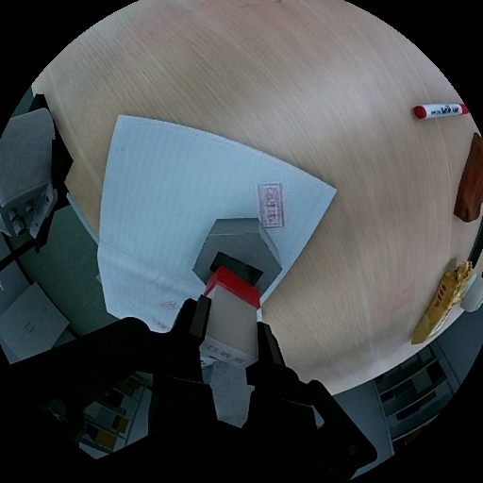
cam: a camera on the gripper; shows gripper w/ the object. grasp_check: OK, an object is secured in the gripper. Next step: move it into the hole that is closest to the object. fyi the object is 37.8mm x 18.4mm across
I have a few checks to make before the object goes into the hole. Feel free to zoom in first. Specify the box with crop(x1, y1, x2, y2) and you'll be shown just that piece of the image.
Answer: crop(130, 250, 300, 420)
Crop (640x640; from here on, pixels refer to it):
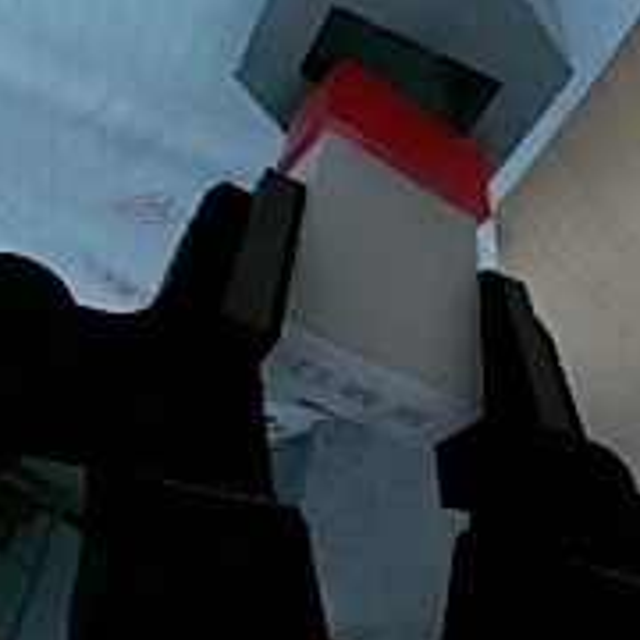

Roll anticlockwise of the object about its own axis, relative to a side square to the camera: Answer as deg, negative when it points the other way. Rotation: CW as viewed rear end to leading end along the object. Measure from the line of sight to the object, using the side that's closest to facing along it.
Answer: -32

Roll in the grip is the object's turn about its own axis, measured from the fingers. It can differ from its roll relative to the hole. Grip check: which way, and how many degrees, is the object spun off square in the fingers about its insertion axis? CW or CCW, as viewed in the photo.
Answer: CW 7°

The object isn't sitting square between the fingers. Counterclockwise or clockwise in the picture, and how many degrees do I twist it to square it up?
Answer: Counterclockwise, 7°

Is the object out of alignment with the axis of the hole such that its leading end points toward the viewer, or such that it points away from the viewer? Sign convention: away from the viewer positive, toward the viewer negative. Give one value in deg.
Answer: 5

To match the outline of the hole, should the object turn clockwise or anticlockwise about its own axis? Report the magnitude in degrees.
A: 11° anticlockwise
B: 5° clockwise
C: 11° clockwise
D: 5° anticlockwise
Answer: A

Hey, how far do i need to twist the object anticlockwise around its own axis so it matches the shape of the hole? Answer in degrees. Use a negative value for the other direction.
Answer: 11

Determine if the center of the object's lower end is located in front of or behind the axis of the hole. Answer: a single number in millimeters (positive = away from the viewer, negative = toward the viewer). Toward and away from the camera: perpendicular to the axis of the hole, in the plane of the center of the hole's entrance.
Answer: 12.3

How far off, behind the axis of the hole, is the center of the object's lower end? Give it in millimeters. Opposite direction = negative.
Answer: 12.3

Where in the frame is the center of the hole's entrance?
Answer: [399, 79]

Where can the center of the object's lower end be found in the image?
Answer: [391, 134]

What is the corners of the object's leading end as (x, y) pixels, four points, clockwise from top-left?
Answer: [343, 55], [487, 152], [433, 202], [293, 114]

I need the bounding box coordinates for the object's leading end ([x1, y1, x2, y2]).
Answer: [293, 55, 487, 202]

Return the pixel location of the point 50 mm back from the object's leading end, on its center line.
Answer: [370, 318]

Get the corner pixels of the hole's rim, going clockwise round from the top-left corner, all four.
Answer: [332, 3], [505, 83], [459, 145], [296, 74]

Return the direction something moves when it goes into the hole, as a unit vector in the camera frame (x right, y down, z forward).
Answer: [0.06, -0.44, 0.90]

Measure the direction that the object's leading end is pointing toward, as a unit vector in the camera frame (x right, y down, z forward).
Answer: [0.03, -0.36, 0.93]

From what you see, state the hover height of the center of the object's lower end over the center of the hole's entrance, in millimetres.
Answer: 3.2 mm

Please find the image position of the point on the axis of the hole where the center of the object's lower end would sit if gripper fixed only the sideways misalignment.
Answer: [398, 88]

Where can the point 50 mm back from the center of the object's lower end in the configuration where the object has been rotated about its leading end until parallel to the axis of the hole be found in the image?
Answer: [362, 332]

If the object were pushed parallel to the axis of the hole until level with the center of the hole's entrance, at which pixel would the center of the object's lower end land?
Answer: [392, 125]

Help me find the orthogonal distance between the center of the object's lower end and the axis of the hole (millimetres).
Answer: 12.3 mm
